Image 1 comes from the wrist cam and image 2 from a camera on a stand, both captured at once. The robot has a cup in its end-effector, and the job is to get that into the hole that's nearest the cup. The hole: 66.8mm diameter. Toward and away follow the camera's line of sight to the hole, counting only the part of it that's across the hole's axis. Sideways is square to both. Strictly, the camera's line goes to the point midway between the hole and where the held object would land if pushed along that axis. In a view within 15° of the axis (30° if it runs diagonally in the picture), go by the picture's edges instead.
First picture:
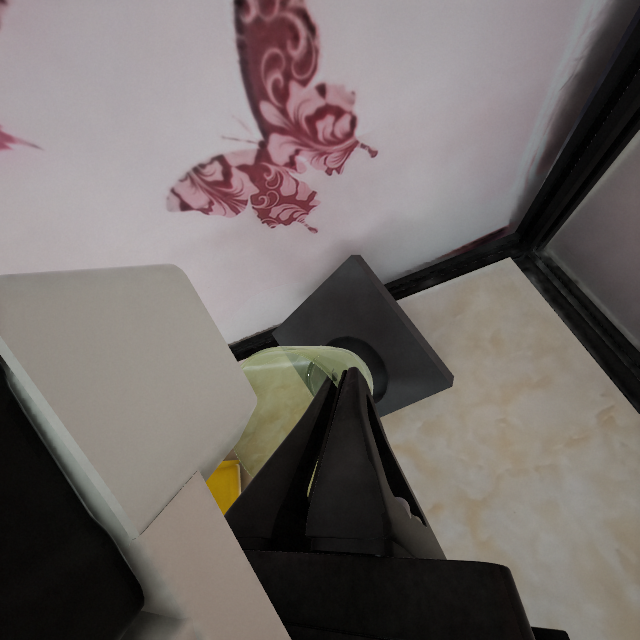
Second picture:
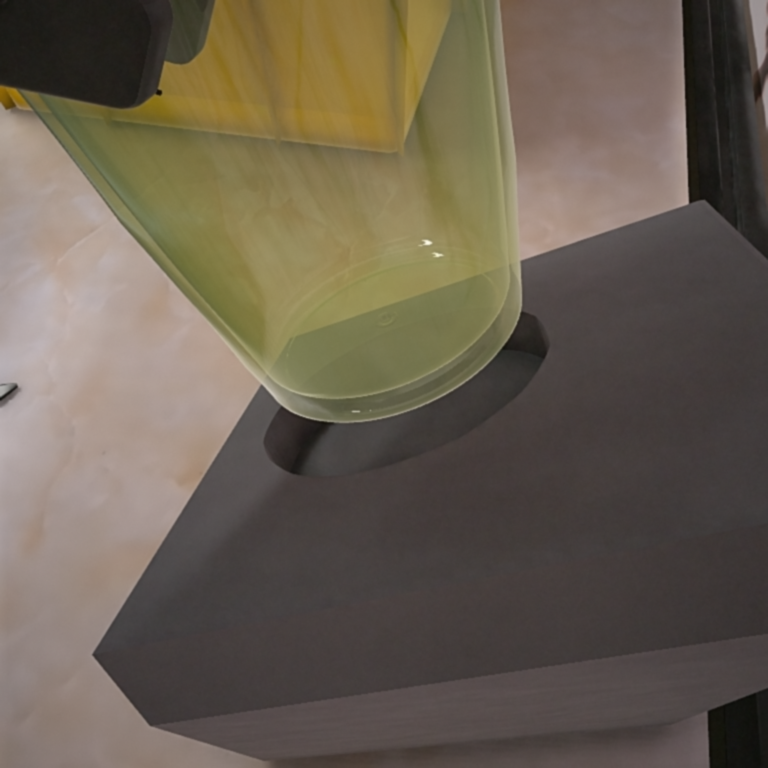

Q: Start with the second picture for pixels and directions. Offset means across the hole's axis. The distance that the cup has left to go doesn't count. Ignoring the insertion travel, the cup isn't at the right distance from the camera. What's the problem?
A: It's too far from the camera.
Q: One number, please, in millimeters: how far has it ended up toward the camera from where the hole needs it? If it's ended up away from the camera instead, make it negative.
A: -10.9 mm
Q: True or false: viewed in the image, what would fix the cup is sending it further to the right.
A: False
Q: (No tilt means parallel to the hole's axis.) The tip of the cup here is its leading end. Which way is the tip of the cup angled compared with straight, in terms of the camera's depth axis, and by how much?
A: Away from the camera, 14°
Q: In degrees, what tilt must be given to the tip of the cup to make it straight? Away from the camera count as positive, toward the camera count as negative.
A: -14°
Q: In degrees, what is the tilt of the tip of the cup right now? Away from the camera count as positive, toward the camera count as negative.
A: +14°
